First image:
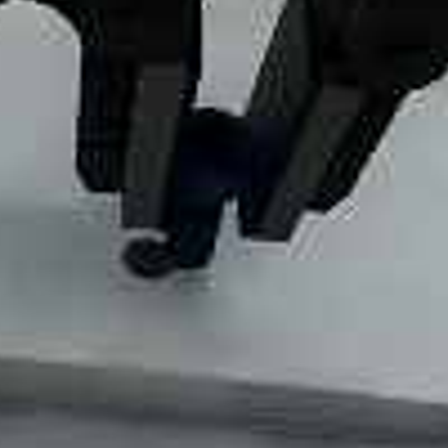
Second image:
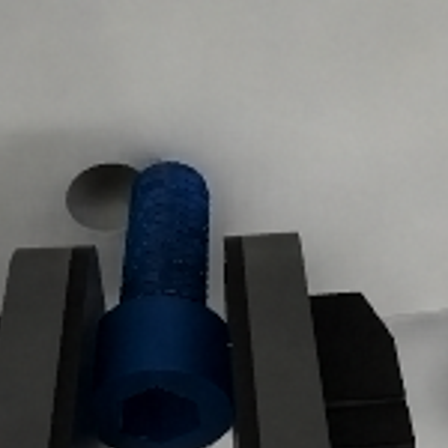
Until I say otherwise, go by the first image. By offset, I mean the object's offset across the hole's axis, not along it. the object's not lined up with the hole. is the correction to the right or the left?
to the left
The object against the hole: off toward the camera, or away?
away
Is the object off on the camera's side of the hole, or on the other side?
the other side
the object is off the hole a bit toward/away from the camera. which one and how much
away, 3 mm
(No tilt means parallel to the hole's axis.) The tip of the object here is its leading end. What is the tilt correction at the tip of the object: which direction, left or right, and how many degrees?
Left, 5°
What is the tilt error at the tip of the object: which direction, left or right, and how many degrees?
Right, 5°
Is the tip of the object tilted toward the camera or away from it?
away
